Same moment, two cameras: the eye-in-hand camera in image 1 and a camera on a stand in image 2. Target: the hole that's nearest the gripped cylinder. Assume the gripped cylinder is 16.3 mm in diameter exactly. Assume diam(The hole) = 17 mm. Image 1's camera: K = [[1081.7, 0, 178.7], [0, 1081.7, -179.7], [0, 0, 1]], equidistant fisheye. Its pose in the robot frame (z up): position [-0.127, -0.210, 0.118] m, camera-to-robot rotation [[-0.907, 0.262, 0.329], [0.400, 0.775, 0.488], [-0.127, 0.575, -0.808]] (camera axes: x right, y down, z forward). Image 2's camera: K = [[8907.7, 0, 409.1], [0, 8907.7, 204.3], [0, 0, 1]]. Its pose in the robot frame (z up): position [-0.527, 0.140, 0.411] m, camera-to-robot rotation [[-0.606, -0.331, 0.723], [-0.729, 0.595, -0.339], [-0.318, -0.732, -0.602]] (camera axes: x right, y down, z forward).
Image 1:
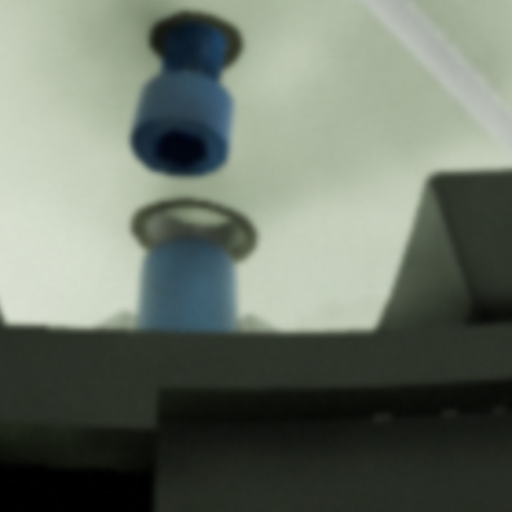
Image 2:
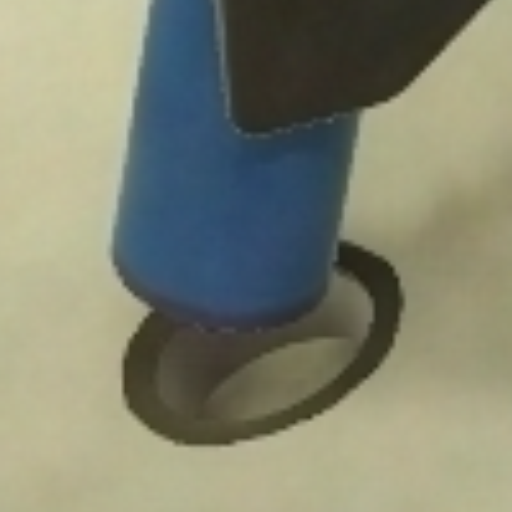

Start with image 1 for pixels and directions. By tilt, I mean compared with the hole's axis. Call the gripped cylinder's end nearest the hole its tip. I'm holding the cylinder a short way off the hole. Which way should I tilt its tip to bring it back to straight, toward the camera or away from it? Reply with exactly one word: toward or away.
toward
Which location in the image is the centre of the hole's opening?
(195, 234)
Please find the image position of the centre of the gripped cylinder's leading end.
(188, 273)
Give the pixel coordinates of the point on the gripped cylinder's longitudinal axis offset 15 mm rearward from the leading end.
(187, 323)
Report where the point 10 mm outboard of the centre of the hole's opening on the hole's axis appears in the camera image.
(188, 283)
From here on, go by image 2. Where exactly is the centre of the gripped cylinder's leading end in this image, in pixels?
(220, 266)
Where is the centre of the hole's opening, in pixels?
(261, 340)
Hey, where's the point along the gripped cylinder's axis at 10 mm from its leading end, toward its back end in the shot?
(238, 158)
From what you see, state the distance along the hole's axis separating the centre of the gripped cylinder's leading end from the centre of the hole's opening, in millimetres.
7.6 mm
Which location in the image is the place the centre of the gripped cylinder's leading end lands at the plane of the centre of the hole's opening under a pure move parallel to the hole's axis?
(254, 341)
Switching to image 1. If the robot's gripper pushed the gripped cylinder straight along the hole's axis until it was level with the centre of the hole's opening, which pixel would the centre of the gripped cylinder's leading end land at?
(193, 236)
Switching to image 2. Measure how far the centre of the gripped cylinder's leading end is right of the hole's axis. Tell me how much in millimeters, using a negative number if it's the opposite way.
-0.5
